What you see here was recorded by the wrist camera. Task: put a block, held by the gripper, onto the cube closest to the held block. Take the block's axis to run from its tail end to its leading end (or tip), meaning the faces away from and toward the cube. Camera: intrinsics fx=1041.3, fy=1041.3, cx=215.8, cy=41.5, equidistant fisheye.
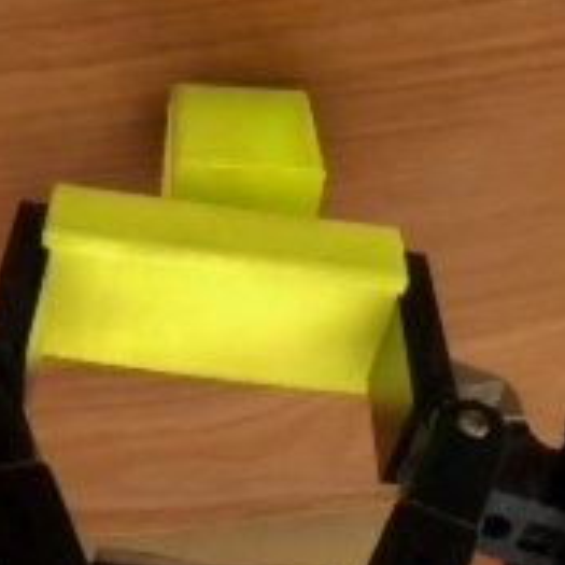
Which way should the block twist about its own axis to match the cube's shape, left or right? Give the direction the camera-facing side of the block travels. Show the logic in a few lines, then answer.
Across its leading end, its midline runs from (50, 242) to (380, 285)
Matched to the cube, that would run from (49, 250) to (382, 277)
So it's rolled about 4° right
Final answer: left

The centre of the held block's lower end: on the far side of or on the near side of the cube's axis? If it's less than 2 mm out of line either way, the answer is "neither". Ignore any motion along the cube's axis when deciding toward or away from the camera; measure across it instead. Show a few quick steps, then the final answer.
Leading end at (217, 265), cube at (241, 229)
Gap along the axis ≈ 14.2 mm
Pushed straight on, it lands at (214, 217)
Its miss has a component of 13.2 px to the near side
Scale that way ≈ 4.1 px/mm
Offset = 13.2 / 4.1 = 3.2 mm
Final answer: near side

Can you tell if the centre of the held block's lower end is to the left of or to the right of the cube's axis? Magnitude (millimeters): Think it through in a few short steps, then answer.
Leading end at (217, 265), cube at (241, 229)
Gap along the axis ≈ 14.2 mm
Pushed straight on, it lands at (214, 217)
Its miss has a component of 26.1 px left
Scale that way ≈ 5.23 px/mm
Offset = 26.1 / 5.23 = 5.0 mm
Final answer: left, 5.0 mm

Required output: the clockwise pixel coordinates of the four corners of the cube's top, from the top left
(169, 163), (327, 170), (307, 288), (160, 283)

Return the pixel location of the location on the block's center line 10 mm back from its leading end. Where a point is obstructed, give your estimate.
(215, 303)

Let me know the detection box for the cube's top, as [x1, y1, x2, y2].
[160, 163, 327, 288]

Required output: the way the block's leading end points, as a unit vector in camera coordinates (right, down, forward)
[0.03, -0.48, 0.88]

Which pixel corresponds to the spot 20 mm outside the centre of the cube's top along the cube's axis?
(247, 298)

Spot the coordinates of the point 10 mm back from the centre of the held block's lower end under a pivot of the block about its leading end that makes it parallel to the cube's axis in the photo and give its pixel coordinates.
(219, 303)

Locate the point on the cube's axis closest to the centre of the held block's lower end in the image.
(245, 277)
